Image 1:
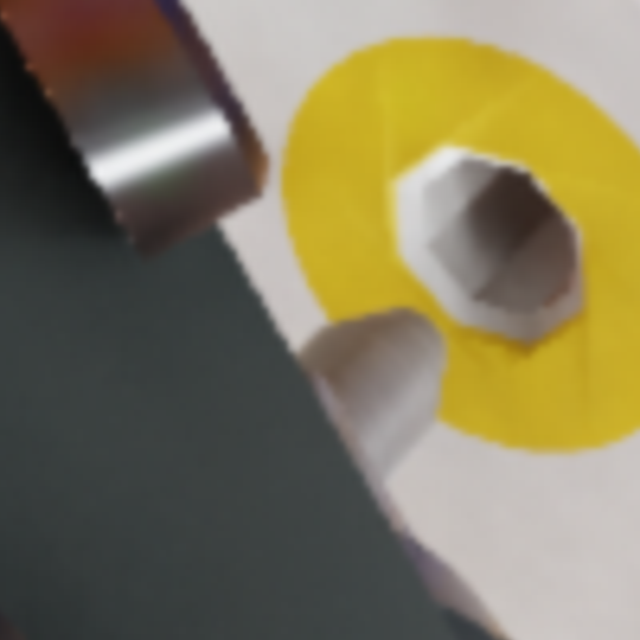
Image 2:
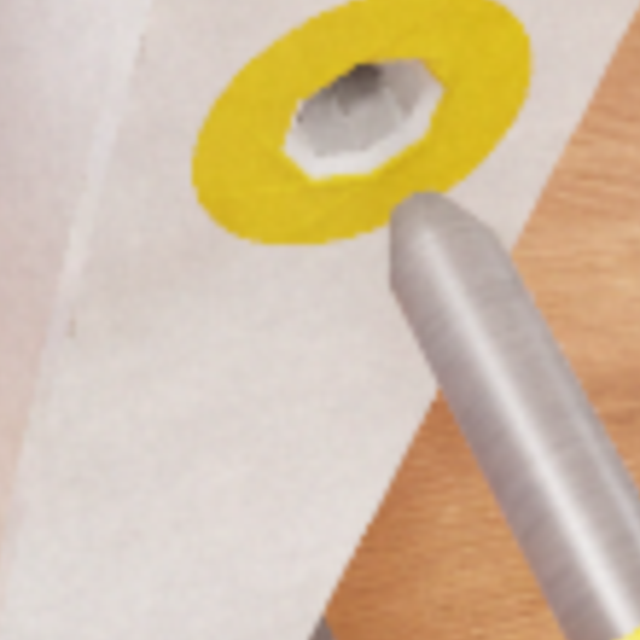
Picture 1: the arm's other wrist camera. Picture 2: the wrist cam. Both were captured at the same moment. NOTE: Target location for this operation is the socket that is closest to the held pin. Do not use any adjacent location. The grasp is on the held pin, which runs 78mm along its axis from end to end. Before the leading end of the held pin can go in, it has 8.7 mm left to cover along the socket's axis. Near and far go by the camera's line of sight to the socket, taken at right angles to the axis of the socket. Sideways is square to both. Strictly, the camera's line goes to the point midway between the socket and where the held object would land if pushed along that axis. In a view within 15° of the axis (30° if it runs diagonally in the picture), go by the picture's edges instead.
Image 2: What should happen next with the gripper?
Tilt the held pin's rear end 2 degrees further from the camera, pivoting on its leading end. Then slide it straight in.
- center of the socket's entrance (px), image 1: (487, 249)
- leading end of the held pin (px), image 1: (414, 338)
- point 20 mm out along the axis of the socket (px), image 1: (293, 446)
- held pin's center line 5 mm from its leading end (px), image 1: (368, 387)
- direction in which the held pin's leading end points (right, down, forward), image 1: [0.49, -0.52, 0.70]
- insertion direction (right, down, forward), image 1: [0.52, -0.52, 0.68]
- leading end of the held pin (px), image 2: (416, 208)
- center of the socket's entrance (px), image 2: (364, 122)
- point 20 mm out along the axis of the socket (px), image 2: (486, 343)
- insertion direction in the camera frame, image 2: [-0.43, -0.77, 0.47]
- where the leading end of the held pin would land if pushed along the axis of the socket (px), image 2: (365, 117)
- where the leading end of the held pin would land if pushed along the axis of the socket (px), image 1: (494, 256)
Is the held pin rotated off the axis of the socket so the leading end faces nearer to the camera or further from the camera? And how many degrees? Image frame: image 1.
2 degrees further
